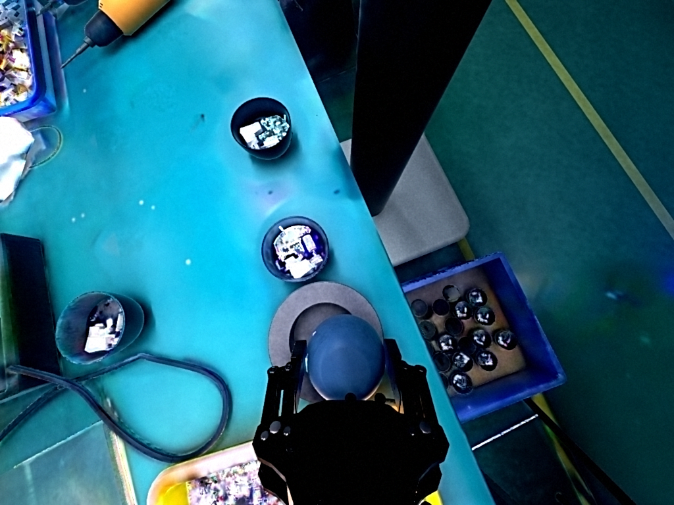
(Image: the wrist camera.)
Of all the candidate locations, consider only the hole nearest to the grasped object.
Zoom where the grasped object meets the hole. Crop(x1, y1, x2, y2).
crop(240, 250, 420, 430)
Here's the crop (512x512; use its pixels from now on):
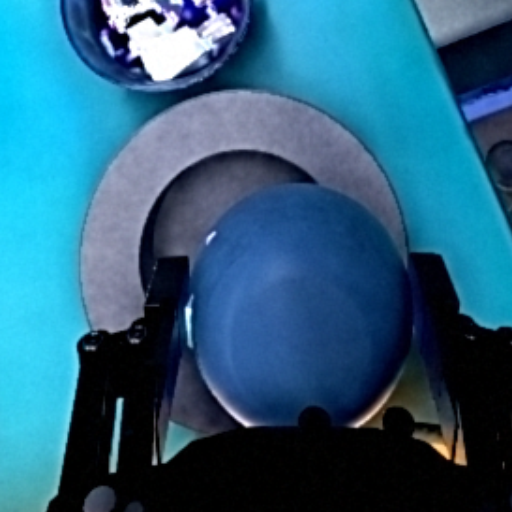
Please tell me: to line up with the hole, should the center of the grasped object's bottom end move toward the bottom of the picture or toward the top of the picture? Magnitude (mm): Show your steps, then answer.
Leading end at [298, 295], hole at [242, 256]
Gap along the axis ≈ 13.7 mm
Pushed straight in, it lands at [298, 282]
Its miss has a component of 25.3 px toward the bottom of the picture
Scale that way ≈ 3.47 px/mm
Offset = 25.3 / 3.47 = 7.3 mm
=> 7.3 mm up
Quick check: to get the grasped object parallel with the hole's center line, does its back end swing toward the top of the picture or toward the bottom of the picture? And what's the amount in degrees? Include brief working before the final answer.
Leading end at [298, 295]
30 mm back along its center line: [302, 342]
If it were straight, that would be at [300, 332]
The difference has a component of 10.0 px toward the bottom of the picture
At about 4.62 px/mm, that's 10.0 / 4.62 = 2.2 mm
Its back end leans asin(2.2 / 30) = 4° that way, so its leading end points toward the top of the picture
=> 4 deg up
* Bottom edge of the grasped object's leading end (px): [299, 411]
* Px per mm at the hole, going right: 3.3
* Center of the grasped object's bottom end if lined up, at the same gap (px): [238, 267]
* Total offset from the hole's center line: 18.4 mm
